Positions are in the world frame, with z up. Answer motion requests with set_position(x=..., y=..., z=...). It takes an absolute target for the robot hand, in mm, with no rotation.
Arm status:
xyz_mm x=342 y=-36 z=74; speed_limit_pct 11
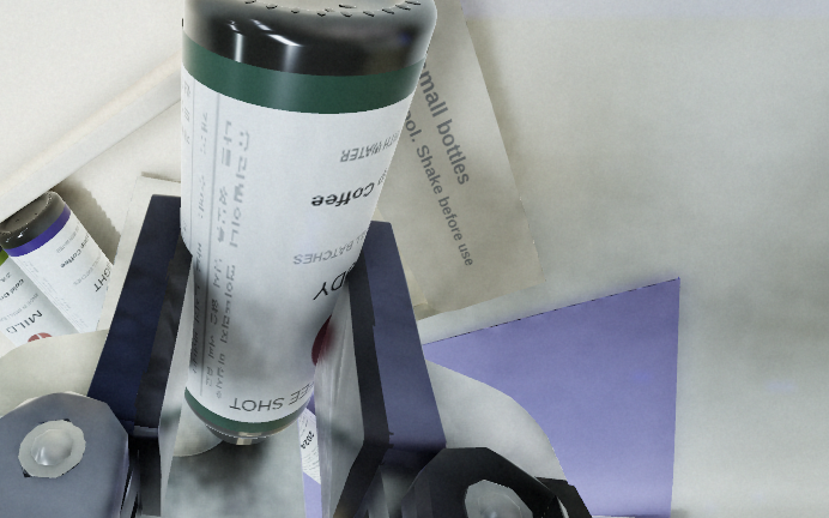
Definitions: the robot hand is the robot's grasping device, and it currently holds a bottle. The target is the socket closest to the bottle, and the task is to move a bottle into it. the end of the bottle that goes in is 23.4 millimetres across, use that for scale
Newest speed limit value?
11%
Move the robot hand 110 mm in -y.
set_position(x=342, y=-146, z=74)
